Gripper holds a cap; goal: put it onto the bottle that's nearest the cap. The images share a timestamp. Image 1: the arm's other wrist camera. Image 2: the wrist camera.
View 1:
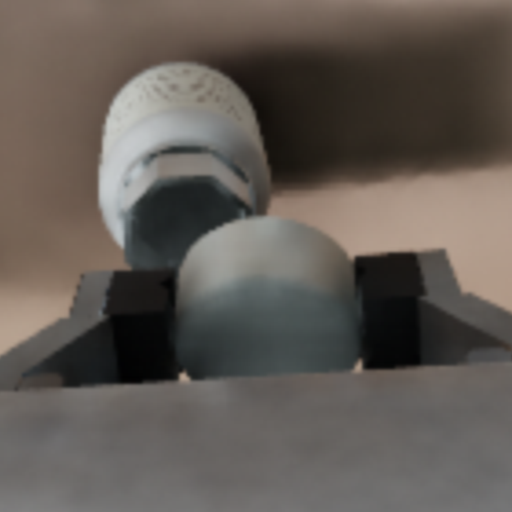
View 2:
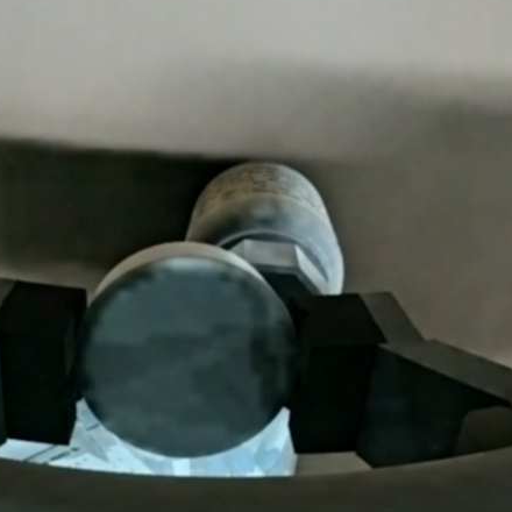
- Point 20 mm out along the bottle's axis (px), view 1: (192, 291)
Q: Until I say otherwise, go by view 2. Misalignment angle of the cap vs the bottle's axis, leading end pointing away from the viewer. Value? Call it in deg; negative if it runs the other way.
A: 14
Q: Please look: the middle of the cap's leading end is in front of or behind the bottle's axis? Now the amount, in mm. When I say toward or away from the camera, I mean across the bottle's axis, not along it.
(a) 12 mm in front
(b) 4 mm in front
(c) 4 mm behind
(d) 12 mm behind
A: b
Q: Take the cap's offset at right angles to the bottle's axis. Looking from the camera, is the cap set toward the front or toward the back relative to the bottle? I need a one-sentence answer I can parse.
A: It is set toward the front.
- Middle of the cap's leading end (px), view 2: (183, 335)
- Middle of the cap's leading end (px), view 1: (267, 285)
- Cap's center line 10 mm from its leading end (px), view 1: (267, 328)
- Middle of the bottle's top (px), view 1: (188, 236)
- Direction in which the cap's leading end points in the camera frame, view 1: [0.05, -0.58, 0.81]
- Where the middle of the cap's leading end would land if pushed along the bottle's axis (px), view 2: (191, 297)
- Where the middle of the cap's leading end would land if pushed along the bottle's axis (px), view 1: (260, 249)
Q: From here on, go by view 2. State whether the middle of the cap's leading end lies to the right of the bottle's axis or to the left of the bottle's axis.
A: Left
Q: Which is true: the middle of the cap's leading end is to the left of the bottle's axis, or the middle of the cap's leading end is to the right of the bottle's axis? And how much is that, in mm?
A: 12 mm left
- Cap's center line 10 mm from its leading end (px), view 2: (186, 355)
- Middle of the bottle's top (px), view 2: (262, 322)
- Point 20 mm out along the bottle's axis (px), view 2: (264, 386)
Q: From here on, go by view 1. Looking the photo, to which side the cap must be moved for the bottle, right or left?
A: Left
